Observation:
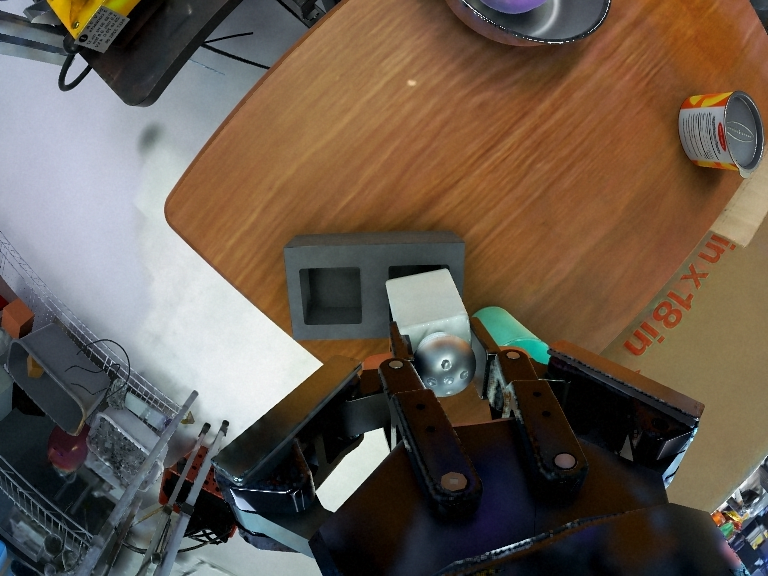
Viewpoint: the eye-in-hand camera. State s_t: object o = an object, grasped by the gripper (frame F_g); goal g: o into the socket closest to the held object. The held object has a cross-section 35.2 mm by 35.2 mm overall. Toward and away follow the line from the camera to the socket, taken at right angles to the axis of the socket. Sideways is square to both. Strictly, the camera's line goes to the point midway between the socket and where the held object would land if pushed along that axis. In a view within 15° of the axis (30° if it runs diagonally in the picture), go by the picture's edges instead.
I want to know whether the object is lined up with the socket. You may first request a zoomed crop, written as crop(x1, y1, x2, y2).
crop(320, 230, 490, 400)
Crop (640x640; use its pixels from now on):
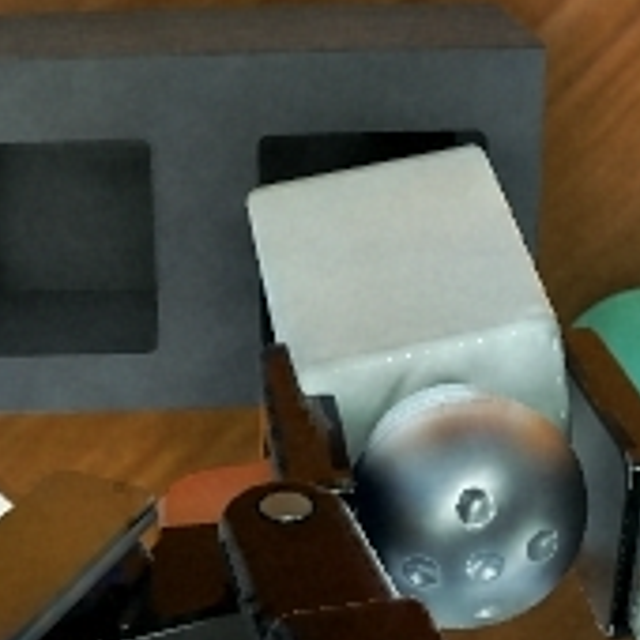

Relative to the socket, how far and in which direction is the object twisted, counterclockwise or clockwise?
It's twisted 10.2° counterclockwise.

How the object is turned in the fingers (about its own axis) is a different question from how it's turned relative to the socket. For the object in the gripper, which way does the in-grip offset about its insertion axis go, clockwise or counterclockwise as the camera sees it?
counterclockwise

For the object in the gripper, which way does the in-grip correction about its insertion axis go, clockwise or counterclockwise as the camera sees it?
clockwise

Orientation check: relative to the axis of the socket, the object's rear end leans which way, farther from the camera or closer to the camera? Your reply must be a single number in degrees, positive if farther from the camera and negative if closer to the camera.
0.4

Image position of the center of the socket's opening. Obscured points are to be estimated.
[372, 242]

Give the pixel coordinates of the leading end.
[383, 275]

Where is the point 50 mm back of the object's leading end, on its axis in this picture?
[438, 432]

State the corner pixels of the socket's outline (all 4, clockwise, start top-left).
[257, 135], [488, 129], [480, 341], [261, 350]

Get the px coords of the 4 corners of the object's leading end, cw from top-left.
[243, 188], [482, 140], [513, 357], [289, 403]

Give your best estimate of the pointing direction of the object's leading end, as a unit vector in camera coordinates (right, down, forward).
[-0.03, -0.32, 0.95]

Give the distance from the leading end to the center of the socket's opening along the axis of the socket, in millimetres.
15.5 mm

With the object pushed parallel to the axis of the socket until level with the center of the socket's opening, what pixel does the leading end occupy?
[371, 241]
